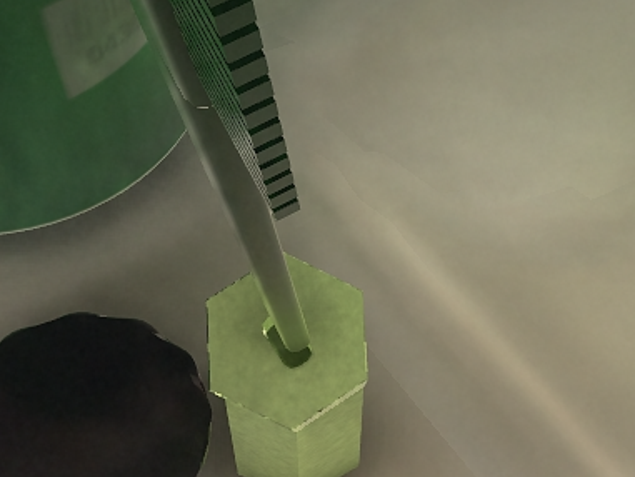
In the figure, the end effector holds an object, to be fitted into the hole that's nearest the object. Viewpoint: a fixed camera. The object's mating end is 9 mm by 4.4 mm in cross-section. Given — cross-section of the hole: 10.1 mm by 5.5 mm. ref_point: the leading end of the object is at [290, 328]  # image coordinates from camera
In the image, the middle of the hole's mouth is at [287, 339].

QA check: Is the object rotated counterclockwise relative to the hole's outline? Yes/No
No
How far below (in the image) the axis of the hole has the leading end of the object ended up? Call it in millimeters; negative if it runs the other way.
-1.9
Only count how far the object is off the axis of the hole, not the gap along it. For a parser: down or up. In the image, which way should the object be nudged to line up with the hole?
down
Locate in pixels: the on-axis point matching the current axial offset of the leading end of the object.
[286, 339]
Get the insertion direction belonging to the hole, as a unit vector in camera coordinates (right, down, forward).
[-0.14, 0.17, 0.98]
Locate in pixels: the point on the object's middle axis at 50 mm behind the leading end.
[262, 253]
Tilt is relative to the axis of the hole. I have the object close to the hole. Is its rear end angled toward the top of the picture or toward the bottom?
Top
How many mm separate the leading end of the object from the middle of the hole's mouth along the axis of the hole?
Hard to tell from nearly end-on: probably 0 to 4 mm. A side view would settle it.
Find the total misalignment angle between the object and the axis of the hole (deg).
7 degrees
